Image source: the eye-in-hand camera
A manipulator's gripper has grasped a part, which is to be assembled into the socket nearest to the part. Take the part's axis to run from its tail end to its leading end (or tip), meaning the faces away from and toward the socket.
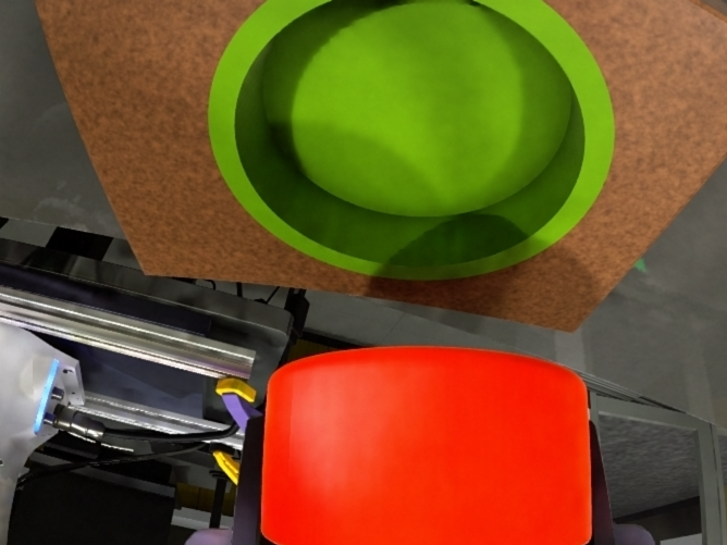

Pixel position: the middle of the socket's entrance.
(405, 156)
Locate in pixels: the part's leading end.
(428, 381)
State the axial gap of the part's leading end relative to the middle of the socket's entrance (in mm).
38.0
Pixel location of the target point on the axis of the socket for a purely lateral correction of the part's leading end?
(382, 294)
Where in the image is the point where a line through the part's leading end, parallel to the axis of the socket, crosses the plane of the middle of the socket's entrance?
(438, 254)
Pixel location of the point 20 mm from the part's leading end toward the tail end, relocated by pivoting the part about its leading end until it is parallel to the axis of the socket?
(422, 467)
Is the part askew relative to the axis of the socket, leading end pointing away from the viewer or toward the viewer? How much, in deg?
15° toward
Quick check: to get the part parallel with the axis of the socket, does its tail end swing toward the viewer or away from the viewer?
Toward
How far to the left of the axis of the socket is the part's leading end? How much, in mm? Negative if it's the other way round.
-10.5
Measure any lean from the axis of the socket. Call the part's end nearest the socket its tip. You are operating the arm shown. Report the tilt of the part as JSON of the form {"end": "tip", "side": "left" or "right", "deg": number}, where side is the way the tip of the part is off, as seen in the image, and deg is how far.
{"end": "tip", "side": "left", "deg": 4}
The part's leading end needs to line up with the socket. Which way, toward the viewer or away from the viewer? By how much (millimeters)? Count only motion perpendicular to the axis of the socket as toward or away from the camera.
31.8 mm toward
